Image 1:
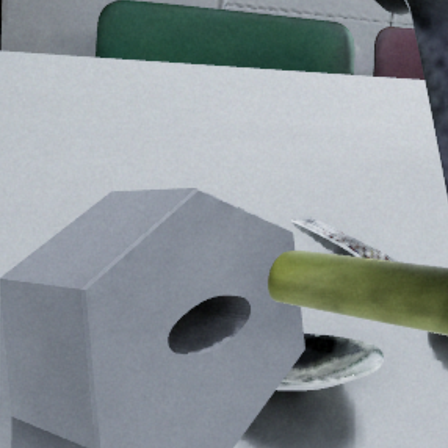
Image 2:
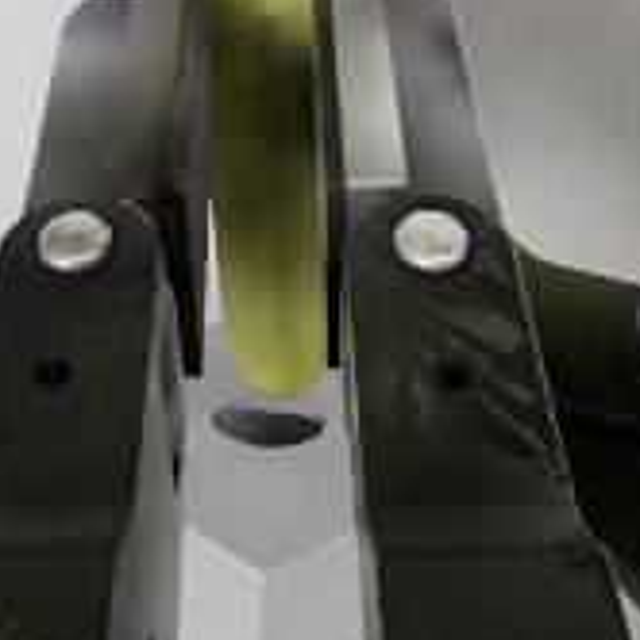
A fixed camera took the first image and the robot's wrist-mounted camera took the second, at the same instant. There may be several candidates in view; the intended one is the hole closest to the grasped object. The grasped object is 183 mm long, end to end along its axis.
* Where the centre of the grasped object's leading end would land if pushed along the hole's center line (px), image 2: (272, 482)

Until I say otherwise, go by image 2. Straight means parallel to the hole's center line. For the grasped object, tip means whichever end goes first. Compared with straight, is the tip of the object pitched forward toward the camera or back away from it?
The tip is pitched forward toward the camera.

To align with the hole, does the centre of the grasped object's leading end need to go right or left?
Left

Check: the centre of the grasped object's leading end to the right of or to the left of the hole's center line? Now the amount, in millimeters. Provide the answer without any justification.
Right, 1.0 mm
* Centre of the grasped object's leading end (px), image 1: (286, 274)
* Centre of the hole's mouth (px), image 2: (269, 421)

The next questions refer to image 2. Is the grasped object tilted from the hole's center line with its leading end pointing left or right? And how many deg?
Right, 5°
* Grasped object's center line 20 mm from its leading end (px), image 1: (401, 291)

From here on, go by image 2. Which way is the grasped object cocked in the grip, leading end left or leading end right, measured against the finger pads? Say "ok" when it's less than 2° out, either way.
ok
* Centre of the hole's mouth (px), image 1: (211, 324)
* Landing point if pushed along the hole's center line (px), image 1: (202, 268)

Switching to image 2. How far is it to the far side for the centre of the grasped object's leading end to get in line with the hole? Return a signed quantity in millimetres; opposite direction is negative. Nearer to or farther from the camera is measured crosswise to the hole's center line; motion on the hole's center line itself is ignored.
9.3

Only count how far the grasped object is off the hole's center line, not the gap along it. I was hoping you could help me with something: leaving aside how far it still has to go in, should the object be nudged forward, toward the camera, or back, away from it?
back
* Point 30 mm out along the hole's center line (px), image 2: (278, 260)
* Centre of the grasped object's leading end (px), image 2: (279, 376)
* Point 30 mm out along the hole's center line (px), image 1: (346, 345)

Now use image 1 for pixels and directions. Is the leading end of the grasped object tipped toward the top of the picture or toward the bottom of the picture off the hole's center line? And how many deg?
Up, 3°

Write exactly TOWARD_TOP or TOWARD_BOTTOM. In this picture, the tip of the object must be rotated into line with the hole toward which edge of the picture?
TOWARD_BOTTOM

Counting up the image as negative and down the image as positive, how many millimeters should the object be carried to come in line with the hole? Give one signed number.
+8.4 mm

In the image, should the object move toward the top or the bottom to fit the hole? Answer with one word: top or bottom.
bottom
